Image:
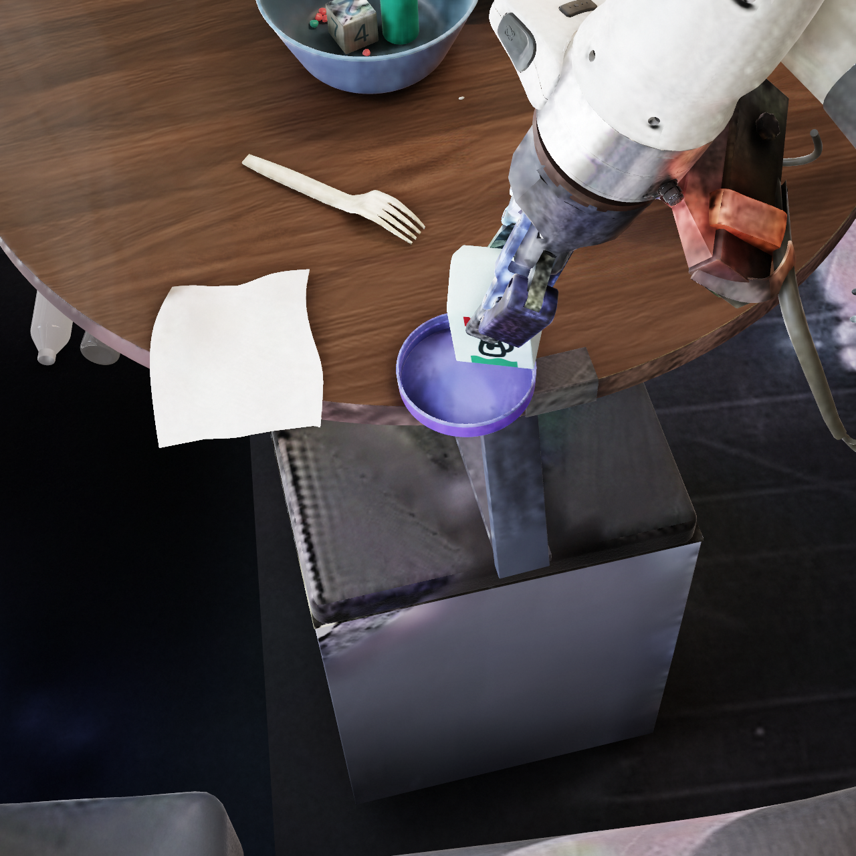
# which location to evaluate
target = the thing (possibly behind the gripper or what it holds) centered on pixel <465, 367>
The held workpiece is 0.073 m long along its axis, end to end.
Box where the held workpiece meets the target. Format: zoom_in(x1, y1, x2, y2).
zoom_in(260, 140, 670, 550)
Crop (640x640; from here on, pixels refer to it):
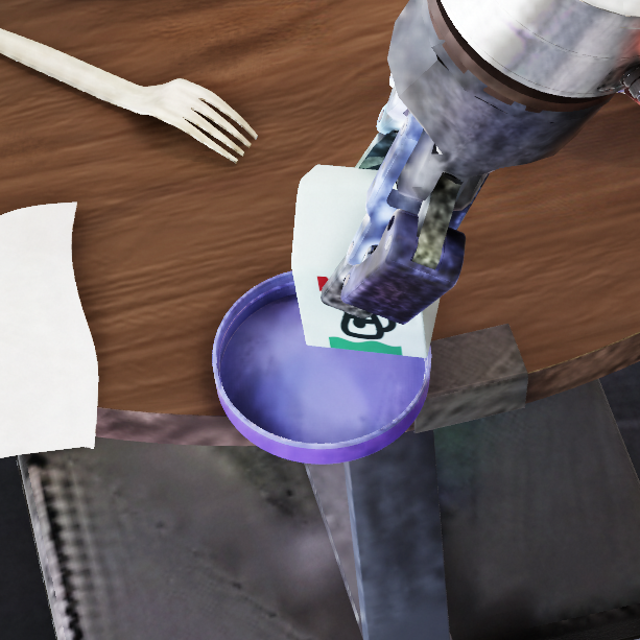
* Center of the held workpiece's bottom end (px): [378, 302]
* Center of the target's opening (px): [321, 355]
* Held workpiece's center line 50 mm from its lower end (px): [366, 227]
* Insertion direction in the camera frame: [0.03, 0.54, 0.84]
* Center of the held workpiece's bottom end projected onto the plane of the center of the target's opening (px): [377, 356]
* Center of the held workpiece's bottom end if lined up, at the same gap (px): [320, 301]
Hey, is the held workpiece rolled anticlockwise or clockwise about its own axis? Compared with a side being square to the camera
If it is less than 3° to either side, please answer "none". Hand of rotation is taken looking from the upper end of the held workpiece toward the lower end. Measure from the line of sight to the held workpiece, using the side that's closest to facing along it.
Clockwise
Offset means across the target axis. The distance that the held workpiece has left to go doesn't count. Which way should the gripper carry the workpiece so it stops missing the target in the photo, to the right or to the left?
It should carry it to the left.
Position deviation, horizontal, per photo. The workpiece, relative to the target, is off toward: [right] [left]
Right
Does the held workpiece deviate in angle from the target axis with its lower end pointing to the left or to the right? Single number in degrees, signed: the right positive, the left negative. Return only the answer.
5.7
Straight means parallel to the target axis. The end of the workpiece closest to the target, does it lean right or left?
It leans right.
